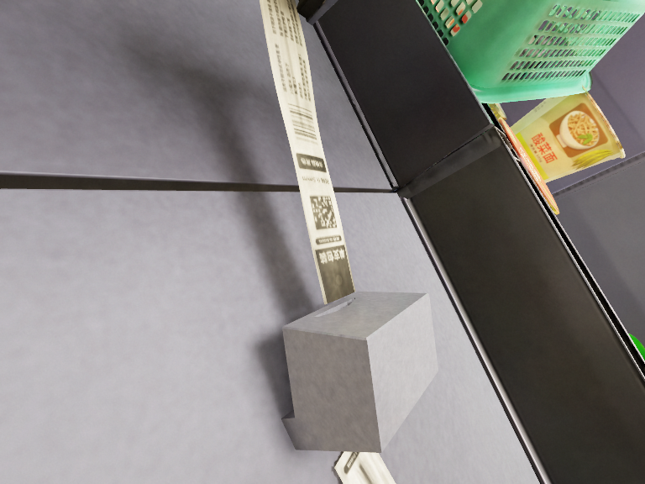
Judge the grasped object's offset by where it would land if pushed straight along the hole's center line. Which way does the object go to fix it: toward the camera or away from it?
Toward the camera, 4.0 mm.
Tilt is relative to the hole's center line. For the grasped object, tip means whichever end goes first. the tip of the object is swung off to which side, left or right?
right
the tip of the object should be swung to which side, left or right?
left
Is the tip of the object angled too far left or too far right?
Too far right
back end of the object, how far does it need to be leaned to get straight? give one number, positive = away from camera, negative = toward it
-5°
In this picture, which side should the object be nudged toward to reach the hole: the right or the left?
It should be nudged toward the left.
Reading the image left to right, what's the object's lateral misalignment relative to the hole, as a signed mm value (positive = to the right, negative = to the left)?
+1.3 mm
